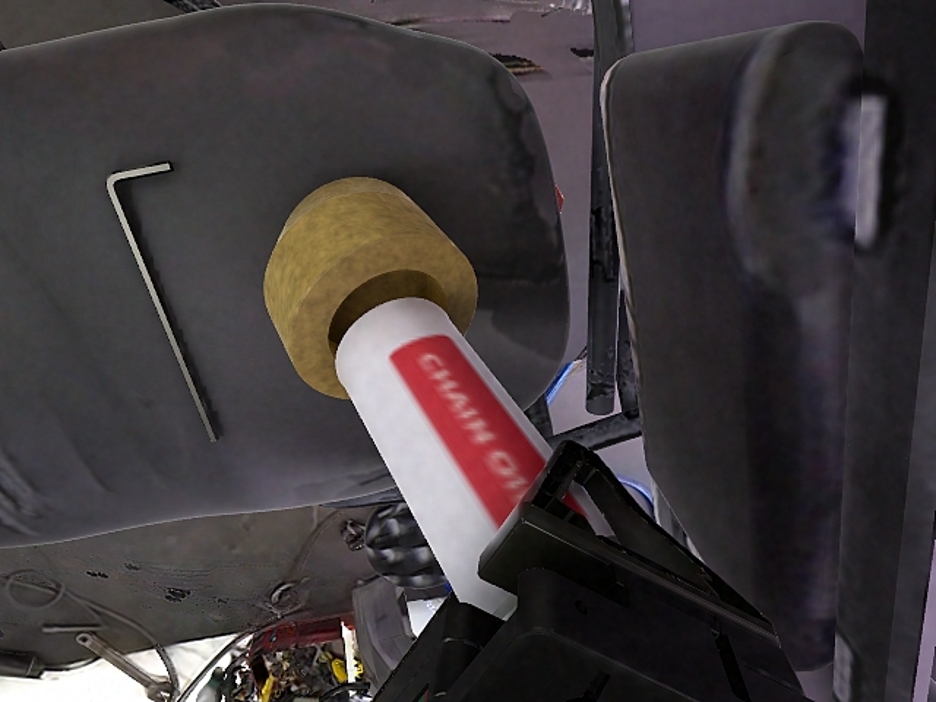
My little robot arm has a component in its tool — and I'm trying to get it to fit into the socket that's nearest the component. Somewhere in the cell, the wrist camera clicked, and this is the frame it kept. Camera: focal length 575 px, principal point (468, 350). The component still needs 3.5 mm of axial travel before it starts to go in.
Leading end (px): (394, 348)
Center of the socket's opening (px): (390, 324)
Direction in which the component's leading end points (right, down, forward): [-0.49, -0.62, 0.61]
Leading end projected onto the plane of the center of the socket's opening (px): (391, 343)
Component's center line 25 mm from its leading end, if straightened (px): (420, 387)
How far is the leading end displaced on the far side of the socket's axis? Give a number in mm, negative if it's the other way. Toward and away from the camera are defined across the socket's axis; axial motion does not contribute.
9.1
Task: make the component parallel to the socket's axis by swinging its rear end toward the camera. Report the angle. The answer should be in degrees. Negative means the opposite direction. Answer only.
1
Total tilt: 1 deg
